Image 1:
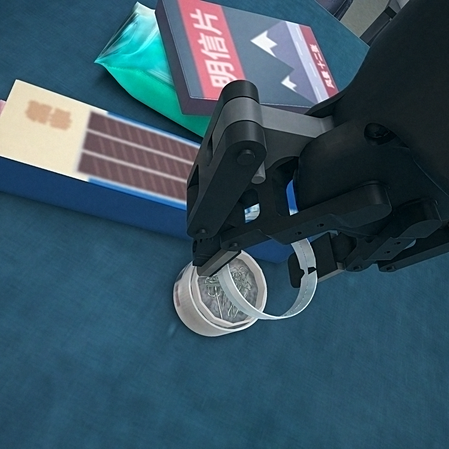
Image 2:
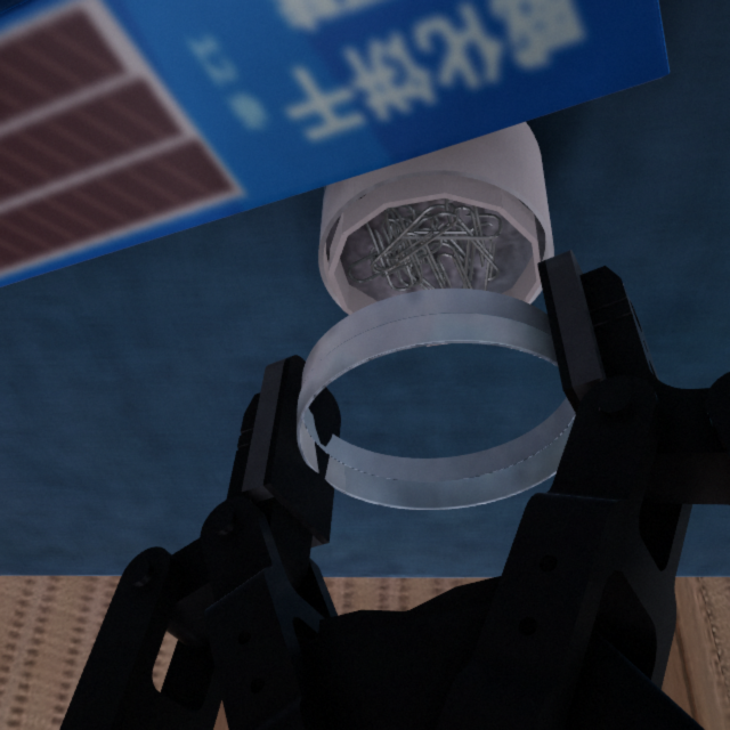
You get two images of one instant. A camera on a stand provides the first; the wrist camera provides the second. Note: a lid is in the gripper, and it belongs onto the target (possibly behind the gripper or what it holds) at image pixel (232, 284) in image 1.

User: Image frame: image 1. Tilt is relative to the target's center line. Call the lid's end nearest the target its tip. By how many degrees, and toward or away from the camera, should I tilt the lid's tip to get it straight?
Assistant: 2 degrees, away from the camera.
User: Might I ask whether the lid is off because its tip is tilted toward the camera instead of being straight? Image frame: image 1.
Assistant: Yes
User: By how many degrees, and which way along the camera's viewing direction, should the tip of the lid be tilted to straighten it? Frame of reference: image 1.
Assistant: 2° away from the camera
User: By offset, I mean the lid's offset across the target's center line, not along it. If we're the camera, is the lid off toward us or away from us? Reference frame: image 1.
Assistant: away from us
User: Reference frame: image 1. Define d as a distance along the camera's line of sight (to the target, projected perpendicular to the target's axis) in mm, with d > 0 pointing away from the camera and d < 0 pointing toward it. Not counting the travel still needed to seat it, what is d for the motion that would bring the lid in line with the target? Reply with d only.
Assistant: -2.4
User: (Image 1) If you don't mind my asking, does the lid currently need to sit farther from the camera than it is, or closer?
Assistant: closer
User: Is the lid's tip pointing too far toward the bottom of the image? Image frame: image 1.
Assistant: No
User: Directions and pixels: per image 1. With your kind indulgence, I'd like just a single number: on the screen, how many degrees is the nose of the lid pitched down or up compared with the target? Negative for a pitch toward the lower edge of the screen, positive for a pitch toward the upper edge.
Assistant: +3°
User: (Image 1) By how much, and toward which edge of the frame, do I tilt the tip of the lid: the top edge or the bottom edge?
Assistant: 3° toward the bottom edge
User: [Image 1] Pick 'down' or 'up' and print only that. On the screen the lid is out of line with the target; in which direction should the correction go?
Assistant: down
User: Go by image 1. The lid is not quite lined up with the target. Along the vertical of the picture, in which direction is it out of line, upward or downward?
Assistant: Upward
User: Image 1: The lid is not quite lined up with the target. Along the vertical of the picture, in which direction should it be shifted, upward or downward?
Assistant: Downward
